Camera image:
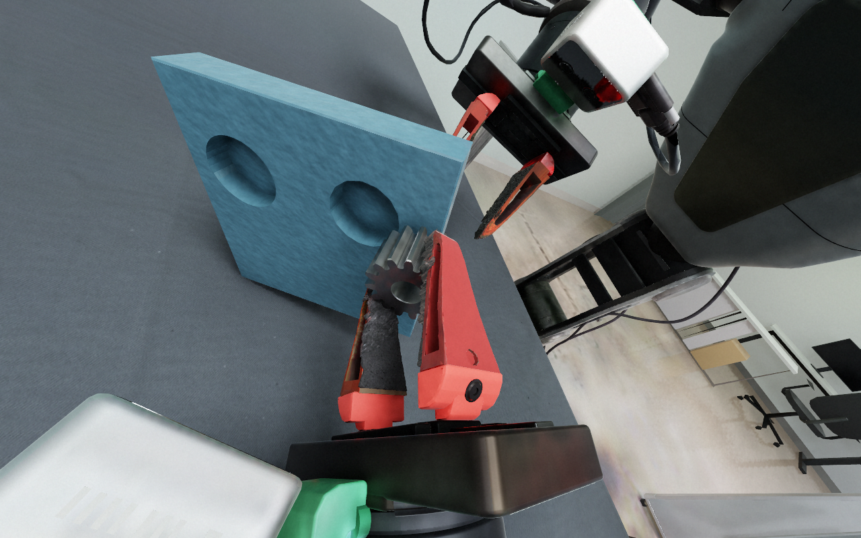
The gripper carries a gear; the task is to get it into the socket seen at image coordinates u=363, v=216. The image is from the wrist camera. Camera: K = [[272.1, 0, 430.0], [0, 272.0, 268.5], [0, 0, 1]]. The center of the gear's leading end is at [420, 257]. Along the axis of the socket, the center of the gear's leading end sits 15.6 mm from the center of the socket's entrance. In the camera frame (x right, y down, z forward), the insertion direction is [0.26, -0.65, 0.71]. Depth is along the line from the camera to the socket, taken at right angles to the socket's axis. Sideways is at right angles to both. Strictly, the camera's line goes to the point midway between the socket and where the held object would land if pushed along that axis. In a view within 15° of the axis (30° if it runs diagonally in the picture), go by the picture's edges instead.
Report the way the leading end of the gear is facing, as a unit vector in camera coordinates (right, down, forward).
[0.22, -0.68, 0.70]
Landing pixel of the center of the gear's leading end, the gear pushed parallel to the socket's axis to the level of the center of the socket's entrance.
[428, 240]
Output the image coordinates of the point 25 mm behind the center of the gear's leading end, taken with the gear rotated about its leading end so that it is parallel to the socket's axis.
[405, 290]
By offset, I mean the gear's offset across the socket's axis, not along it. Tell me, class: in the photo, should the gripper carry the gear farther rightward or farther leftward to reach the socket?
It should carry it farther leftward.
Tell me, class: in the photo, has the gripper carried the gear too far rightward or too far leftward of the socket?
It has carried it too far rightward.
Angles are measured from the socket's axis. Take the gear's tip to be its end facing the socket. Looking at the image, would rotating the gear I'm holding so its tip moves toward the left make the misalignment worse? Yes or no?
Yes
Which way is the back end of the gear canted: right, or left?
It's canted right.
